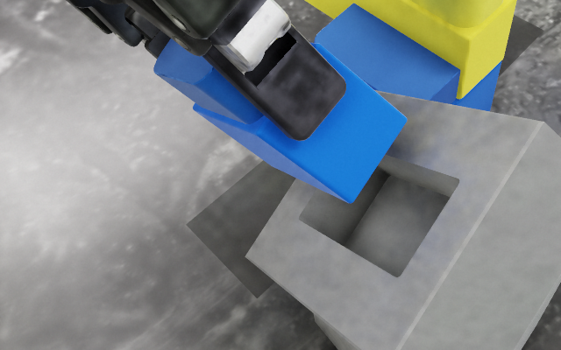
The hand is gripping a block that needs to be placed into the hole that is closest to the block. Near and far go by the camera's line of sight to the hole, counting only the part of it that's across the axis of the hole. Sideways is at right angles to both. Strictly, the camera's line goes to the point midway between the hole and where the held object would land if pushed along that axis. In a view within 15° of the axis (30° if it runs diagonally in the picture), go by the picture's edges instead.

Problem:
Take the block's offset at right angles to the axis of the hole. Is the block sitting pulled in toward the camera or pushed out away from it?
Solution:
Pushed out away from the camera, 26 mm.

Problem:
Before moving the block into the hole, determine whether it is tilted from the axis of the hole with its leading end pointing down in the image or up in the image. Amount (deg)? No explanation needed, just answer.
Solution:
down, 1°

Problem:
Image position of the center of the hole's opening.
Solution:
[369, 201]

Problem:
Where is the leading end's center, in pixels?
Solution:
[332, 144]

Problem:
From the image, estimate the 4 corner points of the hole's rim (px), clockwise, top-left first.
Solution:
[347, 142], [461, 179], [398, 279], [297, 218]

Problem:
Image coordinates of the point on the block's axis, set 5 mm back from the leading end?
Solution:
[321, 136]

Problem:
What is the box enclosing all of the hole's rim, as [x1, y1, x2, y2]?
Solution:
[297, 142, 461, 279]

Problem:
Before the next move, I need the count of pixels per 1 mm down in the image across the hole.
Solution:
3.2

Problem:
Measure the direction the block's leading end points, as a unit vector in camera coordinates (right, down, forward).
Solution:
[0.73, 0.52, 0.44]

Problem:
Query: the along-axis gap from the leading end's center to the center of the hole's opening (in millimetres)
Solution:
9 mm

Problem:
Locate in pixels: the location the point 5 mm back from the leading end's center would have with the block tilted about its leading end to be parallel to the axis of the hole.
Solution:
[321, 136]

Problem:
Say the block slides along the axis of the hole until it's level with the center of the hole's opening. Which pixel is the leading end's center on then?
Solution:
[349, 158]

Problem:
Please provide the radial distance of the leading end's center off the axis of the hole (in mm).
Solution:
27 mm
